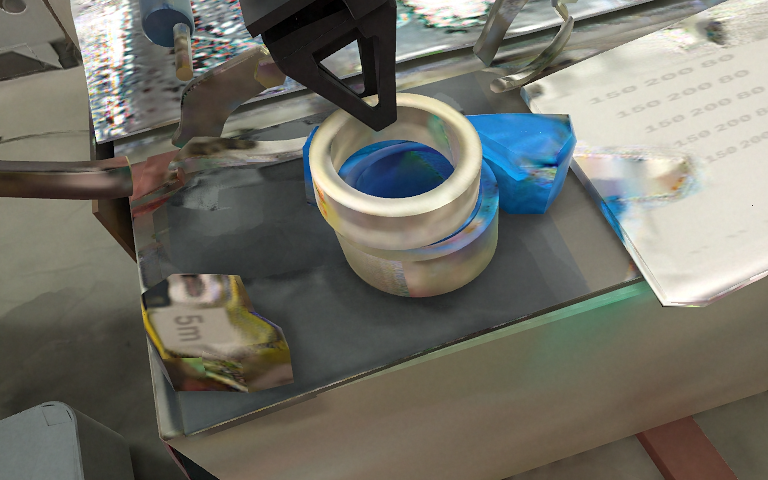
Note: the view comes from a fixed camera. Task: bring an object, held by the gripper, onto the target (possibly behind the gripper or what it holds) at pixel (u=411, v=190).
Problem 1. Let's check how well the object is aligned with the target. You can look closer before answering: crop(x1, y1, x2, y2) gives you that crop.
crop(260, 50, 540, 330)
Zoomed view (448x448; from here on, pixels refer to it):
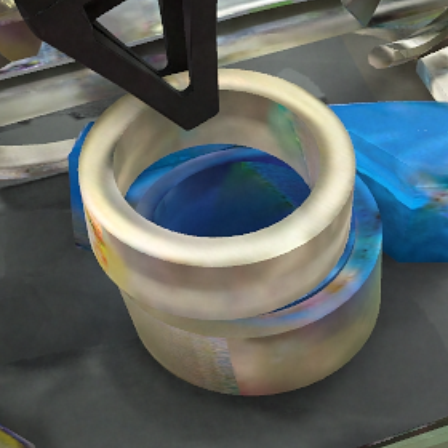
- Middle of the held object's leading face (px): (218, 212)
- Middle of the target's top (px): (242, 225)
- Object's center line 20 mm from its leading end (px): (216, 172)
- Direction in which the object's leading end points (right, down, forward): [0.04, 0.62, 0.78]
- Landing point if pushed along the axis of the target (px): (221, 249)
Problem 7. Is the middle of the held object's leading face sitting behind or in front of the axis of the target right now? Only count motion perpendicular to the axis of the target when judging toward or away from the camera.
In front
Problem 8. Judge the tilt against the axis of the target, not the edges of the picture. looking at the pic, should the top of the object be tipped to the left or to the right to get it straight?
left
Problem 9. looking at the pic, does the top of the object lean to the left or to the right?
right
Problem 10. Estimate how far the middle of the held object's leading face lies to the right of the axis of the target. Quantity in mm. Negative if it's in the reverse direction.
-8.8
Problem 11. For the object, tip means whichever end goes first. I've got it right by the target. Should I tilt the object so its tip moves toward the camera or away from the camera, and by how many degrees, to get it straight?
Tip away from the camera, 6°
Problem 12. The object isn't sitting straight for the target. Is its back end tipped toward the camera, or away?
Away
